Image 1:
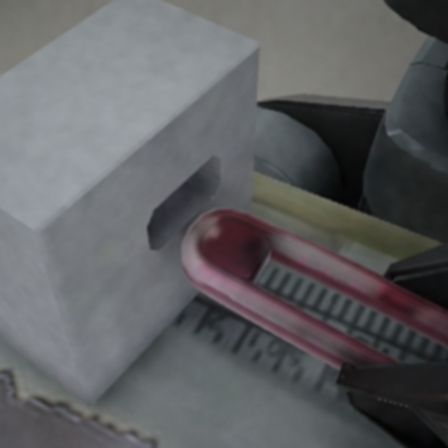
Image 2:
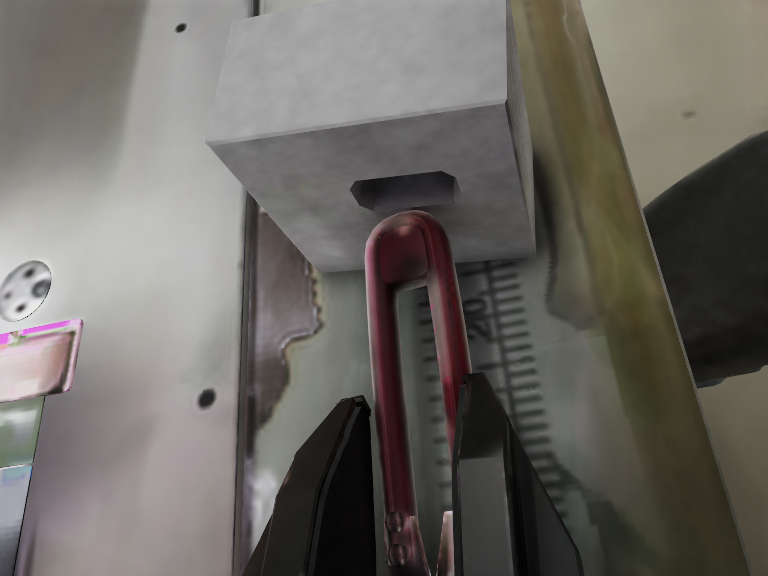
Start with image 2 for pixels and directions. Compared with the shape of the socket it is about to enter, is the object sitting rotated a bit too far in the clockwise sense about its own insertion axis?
No

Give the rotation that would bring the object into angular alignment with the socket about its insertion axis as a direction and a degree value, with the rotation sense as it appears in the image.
clockwise 7 deg

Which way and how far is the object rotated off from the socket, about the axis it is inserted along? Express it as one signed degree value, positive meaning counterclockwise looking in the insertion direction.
+7°

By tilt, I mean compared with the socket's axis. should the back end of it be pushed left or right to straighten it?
left

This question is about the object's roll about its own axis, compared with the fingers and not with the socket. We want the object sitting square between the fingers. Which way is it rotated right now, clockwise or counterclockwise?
Right now it's rotated counterclockwise, by 6°.

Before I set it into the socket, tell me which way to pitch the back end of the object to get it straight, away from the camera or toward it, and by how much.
Toward the camera by 3°

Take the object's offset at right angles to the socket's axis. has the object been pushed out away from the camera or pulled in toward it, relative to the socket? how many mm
pushed out away from the camera, 6.3 mm

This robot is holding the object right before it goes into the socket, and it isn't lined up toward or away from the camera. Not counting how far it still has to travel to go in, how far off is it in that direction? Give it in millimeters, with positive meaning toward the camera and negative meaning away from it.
-6.3 mm

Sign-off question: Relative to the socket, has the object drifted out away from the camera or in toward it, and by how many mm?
Out away from the camera, 6.3 mm
